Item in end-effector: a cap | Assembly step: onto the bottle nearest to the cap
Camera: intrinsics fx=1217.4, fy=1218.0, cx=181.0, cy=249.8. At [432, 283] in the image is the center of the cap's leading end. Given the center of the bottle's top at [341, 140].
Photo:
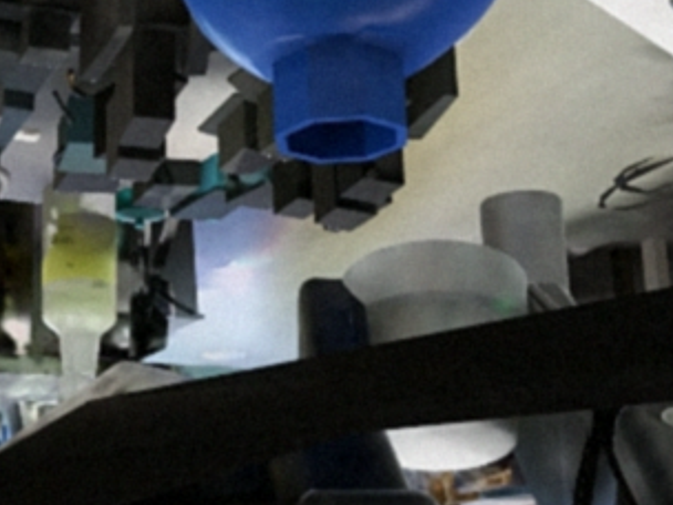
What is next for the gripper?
Tilt the cap's back end 15° further from the camera, pivoting on its leading end. Shift the cap 12 mm to the left and 2 mm further from the camera. Then guide it straight on.
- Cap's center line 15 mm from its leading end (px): [438, 385]
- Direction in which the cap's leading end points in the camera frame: [0.05, -0.86, 0.50]
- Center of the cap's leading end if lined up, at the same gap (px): [347, 291]
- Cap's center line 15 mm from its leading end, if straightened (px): [438, 393]
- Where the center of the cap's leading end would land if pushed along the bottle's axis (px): [423, 129]
